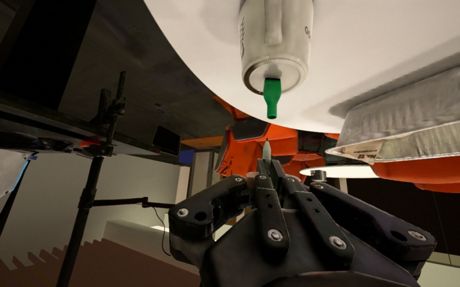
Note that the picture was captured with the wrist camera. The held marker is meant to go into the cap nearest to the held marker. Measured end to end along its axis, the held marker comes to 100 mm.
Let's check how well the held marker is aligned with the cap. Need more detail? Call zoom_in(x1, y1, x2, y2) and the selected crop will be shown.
zoom_in(210, 80, 310, 180)
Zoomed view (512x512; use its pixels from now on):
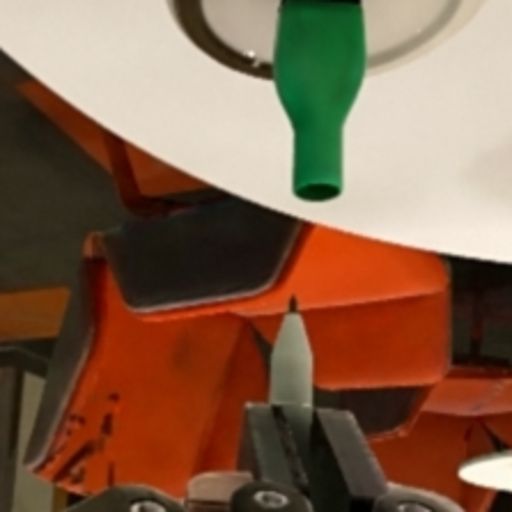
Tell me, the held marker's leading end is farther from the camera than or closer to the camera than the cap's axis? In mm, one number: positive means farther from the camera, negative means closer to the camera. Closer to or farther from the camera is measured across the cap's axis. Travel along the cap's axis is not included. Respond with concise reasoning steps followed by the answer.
Leading end at (293, 292), cap at (317, 192)
Gap along the axis ≈ 22.0 mm
Pushed straight in, it lands at (295, 197)
Its miss has a component of 4.5 px farther from the camera
Scale that way ≈ 1.92 px/mm
Offset = 4.5 / 1.92 = 2.3 mm
=> +2.3
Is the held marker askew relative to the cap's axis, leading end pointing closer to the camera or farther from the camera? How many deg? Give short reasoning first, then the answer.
If it were straight, the held marker would be seen about 72° from end-on
It's seen about 72° from end-on
Its back end leans 72 - 72 = 0°
=> 0°
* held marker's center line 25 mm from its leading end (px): (290, 408)
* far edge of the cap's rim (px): (317, 201)
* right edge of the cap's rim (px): (340, 192)
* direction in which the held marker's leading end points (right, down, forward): [0.09, -0.96, 0.26]
